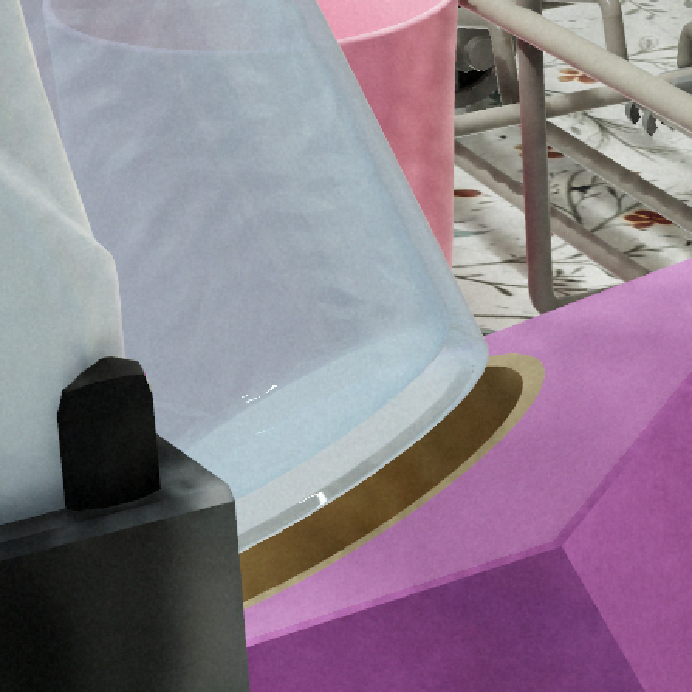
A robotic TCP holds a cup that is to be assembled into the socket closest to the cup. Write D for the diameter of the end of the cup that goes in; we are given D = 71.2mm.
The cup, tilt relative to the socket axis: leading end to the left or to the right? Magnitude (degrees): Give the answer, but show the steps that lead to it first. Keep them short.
Leading end at (294, 469)
50 mm back along its center line: (117, 175)
If it were straight, that would be at (121, 174)
The difference has a component of 3.1 px to the left
At about 7.01 px/mm, that's 3.1 / 7.01 = 0.4 mm
Its back end leans asin(0.4 / 50) = 0° that way
Answer: 0°
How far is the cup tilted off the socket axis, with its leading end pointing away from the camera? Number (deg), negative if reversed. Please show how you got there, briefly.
If it were straight, the cup would be seen about 77° from end-on
It's seen about 78° from end-on
Its back end leans 78 - 77 = 1° further from the camera, so its leading end points nearer to the camera
Answer: -1
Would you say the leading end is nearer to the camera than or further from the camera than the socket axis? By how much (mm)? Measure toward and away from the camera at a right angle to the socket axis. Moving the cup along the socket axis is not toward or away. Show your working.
Leading end at (294, 469), socket at (303, 499)
Gap along the axis ≈ 5.4 mm
Pushed straight in, it lands at (313, 500)
Its miss has a component of 5.5 px nearer to the camera
Scale that way ≈ 1.6 px/mm
Offset = 5.5 / 1.6 = 3.4 mm
Answer: 3.4 mm nearer
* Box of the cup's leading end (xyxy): [99, 347, 492, 597]
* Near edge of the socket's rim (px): (335, 553)
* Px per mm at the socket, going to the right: 6.8
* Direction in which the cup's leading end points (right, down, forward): [0.51, 0.84, 0.18]
